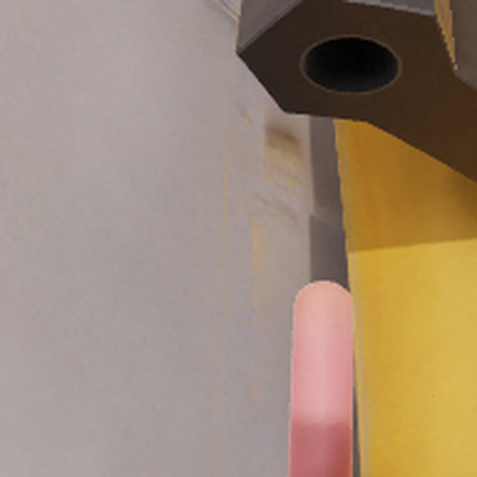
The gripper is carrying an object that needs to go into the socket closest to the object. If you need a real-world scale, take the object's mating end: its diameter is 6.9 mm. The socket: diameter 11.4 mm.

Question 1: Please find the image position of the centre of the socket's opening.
(350, 66)

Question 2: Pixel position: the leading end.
(324, 286)

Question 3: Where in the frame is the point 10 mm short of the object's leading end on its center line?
(322, 365)

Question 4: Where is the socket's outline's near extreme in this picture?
(352, 37)

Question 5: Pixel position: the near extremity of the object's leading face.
(324, 275)

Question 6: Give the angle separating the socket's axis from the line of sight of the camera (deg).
48

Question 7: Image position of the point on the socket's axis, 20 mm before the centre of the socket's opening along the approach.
(349, 191)

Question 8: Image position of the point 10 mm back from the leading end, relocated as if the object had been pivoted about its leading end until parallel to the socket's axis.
(321, 366)

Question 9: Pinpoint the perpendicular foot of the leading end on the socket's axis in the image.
(347, 269)

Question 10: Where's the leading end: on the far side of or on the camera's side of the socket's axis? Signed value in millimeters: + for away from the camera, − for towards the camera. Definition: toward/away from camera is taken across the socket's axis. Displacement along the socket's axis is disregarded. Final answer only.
5.0

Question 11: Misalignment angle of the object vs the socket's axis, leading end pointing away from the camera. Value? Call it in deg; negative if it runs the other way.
1

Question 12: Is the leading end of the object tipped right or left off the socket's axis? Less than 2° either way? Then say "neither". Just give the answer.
neither

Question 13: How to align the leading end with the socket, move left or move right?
Right

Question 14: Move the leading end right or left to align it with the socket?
Right

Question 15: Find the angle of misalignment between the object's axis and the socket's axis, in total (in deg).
1
